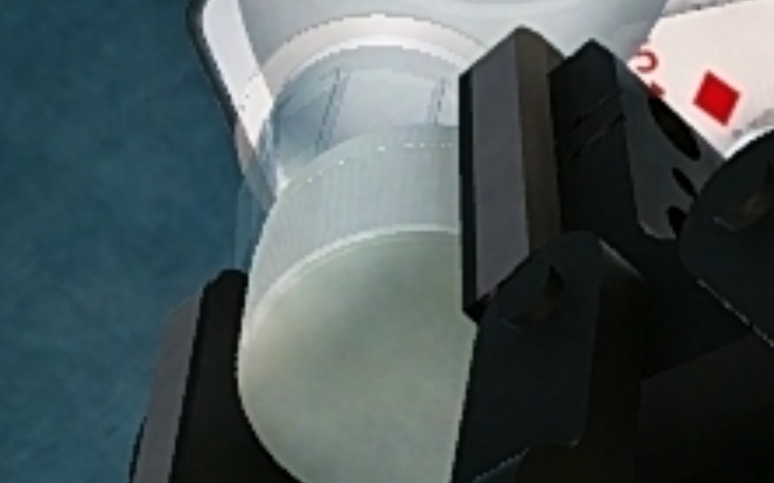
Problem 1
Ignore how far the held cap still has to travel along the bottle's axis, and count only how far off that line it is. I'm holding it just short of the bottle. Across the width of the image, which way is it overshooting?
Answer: To the right.
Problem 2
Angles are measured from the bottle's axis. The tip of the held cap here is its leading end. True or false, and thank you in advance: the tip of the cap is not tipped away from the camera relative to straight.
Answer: False
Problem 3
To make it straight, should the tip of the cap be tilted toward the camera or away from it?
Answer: The tip should be tilted 3° toward the camera.
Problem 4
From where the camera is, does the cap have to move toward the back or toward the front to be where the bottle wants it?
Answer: back
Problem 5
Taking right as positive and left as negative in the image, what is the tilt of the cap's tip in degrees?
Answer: -6°
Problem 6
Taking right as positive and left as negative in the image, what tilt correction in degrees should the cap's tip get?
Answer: 6°
